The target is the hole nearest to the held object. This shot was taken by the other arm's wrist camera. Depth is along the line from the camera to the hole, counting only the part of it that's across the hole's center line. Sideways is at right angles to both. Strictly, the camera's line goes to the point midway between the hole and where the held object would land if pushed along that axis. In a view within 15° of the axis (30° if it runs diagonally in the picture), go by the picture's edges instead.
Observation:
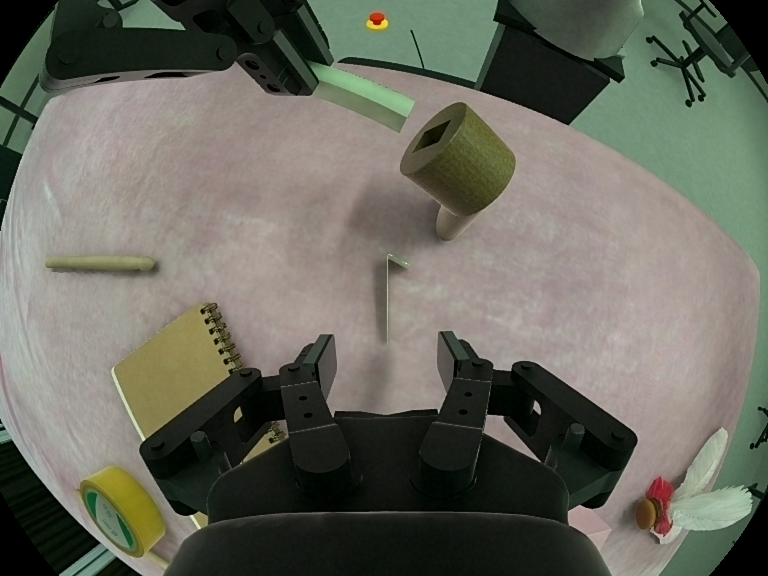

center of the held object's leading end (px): [406, 117]
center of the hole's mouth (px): [431, 136]
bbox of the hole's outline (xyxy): [412, 119, 451, 153]
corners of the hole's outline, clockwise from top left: [424, 132], [451, 119], [438, 142], [412, 153]
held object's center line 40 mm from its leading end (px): [328, 86]
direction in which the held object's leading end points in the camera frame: [0.91, 0.37, 0.17]
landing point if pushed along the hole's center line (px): [433, 139]
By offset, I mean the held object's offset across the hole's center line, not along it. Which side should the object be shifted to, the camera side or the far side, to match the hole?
The far side, 6.7 mm.
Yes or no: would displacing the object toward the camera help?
No
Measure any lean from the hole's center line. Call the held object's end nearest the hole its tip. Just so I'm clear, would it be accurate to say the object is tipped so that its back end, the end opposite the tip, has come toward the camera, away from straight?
No
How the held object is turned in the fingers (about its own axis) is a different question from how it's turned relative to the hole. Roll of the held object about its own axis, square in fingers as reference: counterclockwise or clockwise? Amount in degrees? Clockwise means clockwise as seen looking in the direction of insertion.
clockwise, 5 deg
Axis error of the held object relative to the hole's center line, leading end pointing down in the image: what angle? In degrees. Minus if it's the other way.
-14
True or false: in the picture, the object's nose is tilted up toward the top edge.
True
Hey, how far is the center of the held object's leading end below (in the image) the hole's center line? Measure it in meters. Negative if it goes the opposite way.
+0.0003
